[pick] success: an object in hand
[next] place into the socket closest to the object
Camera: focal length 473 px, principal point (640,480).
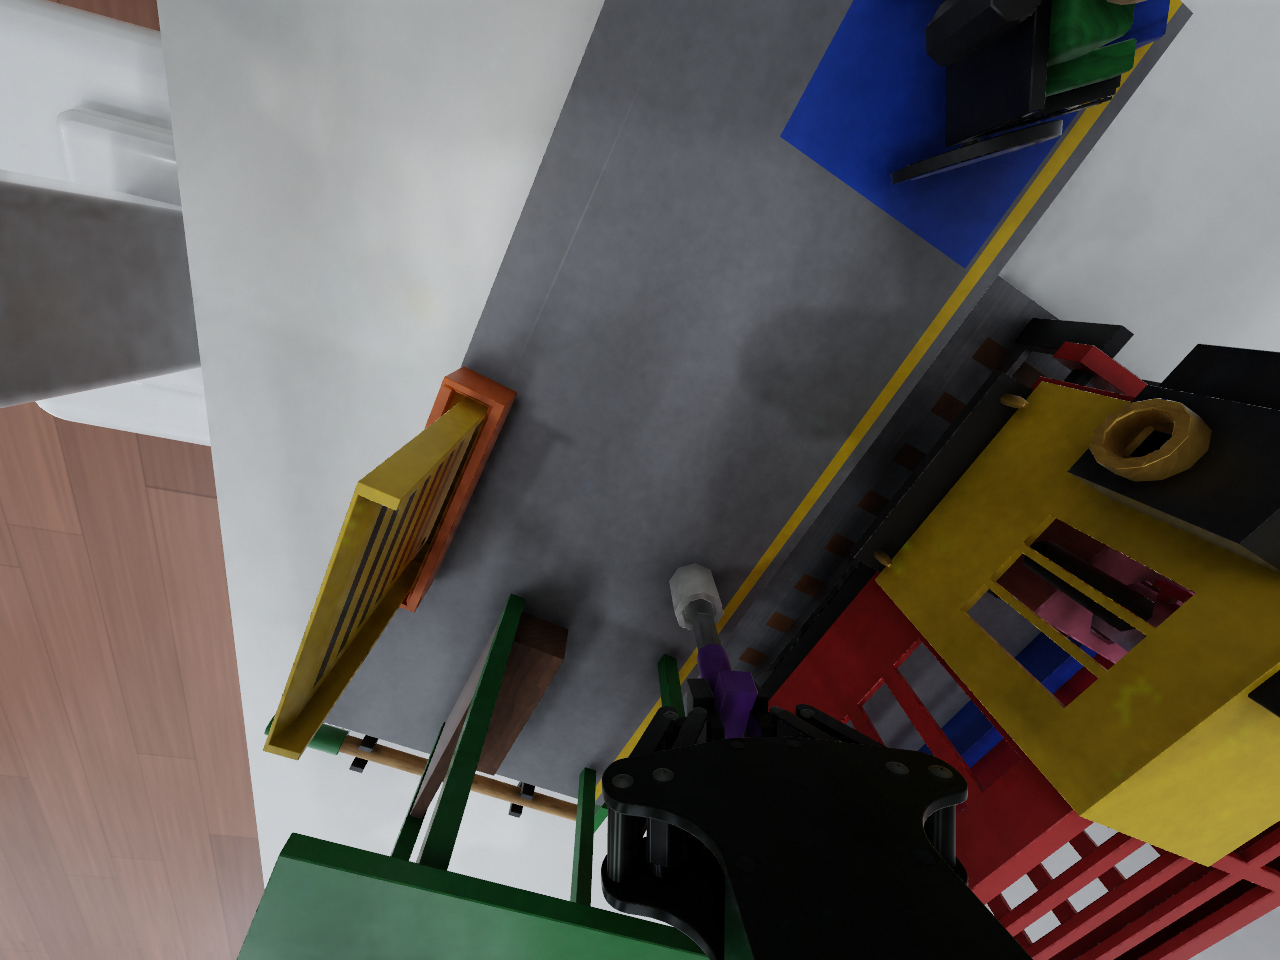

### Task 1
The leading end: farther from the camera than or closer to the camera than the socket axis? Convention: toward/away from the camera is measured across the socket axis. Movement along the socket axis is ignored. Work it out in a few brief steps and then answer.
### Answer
Leading end at (701,617), socket at (699,612)
Gap along the axis ≈ 0.5 mm
Pushed straight in, it lands at (701,616)
Its miss has a component of 4.5 px farther from the camera
Scale that way ≈ 1.71 px/mm
Offset = 4.5 / 1.71 = 2.6 mm
So: farther
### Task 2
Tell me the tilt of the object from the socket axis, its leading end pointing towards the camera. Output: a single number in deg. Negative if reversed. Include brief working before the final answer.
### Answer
If it were straight, the object would be seen about 40° from end-on
It's seen about 40° from end-on
Its rear end leans 40 - 40 = 0°
So: 0
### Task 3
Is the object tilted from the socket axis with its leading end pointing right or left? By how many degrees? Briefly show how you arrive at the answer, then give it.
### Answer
Leading end at (701,617)
50 mm back along its center line: (724,705)
If it were straight, that would be at (723,705)
The difference has a component of 0.2 px right
At about 2.69 px/mm, that's 0.2 / 2.69 = 0.1 mm
Its rear end leans asin(0.1 / 50) = 0° that way
So: 0°
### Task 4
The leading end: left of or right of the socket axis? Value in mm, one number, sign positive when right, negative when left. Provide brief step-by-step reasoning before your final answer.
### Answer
Leading end at (701,617), socket at (699,612)
Gap along the axis ≈ 0.5 mm
Pushed straight in, it lands at (701,616)
Its miss has a component of 1.0 px right
Scale that way ≈ 2.13 px/mm
Offset = 1.0 / 2.13 = 0.5 mm
So: +0.5
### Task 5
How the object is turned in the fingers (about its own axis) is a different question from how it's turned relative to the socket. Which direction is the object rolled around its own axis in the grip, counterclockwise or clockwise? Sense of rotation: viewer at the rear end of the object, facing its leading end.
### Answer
clockwise
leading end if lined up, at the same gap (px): (699,613)
